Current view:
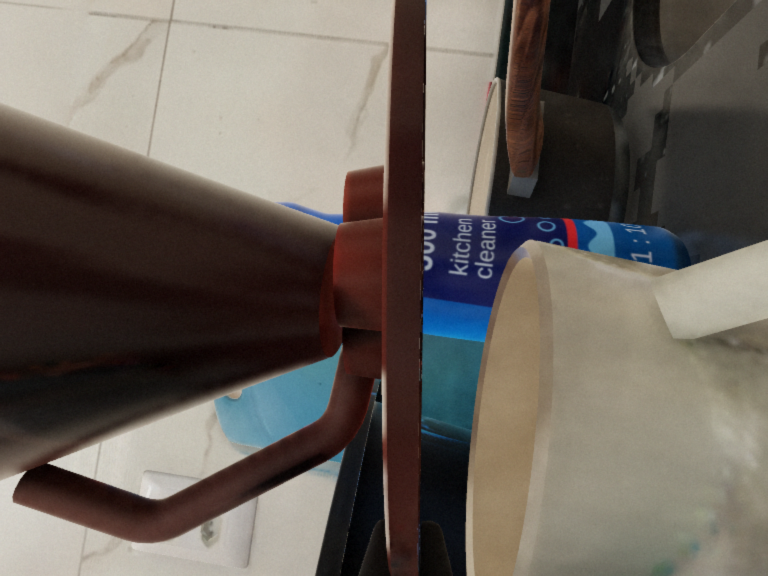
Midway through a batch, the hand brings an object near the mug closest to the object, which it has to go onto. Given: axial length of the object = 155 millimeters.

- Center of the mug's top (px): (495, 426)
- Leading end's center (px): (422, 272)
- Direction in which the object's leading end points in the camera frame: [1.00, 0.01, -0.07]
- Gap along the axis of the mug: 21.0 mm
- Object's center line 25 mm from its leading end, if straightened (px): (319, 259)
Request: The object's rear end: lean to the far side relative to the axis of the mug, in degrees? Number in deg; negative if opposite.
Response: 1
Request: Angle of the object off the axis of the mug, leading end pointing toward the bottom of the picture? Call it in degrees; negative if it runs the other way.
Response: -7
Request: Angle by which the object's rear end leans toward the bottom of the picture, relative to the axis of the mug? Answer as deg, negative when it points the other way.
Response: 7
